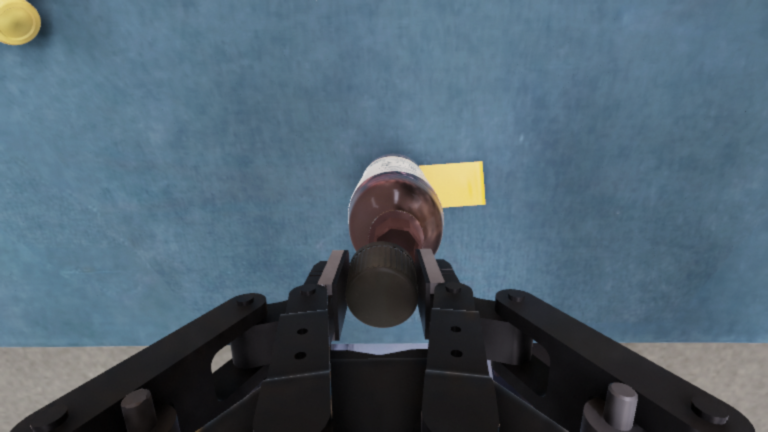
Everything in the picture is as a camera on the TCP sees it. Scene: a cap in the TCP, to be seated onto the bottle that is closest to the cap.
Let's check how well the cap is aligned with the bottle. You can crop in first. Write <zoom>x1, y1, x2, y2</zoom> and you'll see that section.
<zoom>300, 170, 450, 320</zoom>
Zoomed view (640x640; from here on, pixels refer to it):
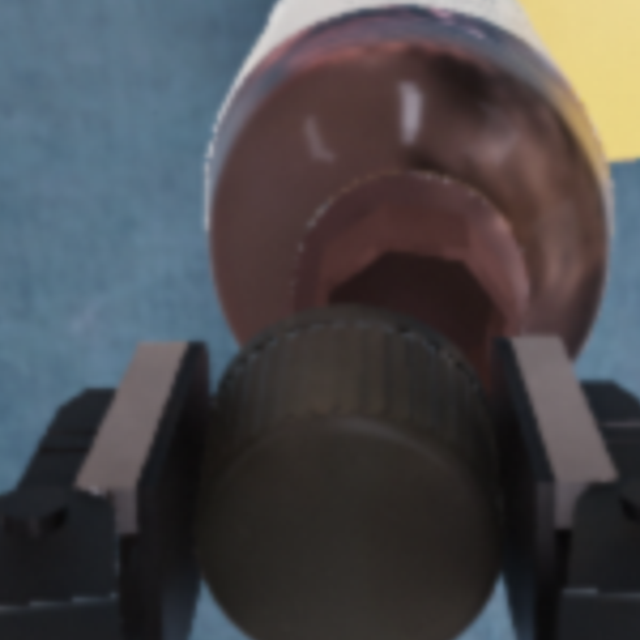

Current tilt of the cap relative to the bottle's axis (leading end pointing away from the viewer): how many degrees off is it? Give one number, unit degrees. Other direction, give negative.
-11

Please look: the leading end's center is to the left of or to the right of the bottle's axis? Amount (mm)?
6.7 mm left

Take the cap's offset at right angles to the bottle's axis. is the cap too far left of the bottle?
yes

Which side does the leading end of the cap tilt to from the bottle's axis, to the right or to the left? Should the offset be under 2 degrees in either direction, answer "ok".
ok

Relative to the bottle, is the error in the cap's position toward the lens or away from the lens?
Away from the lens

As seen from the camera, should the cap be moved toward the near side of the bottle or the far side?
near

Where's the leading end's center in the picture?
[351, 434]

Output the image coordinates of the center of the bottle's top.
[412, 339]

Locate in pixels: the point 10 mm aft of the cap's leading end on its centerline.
[350, 491]

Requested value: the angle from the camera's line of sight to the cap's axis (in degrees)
34

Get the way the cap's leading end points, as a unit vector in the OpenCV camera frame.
[0.01, -0.42, 0.91]

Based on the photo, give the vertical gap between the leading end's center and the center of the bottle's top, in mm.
19.2

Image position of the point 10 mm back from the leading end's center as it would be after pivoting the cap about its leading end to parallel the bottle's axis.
[350, 475]

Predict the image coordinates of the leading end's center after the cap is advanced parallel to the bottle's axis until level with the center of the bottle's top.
[354, 367]
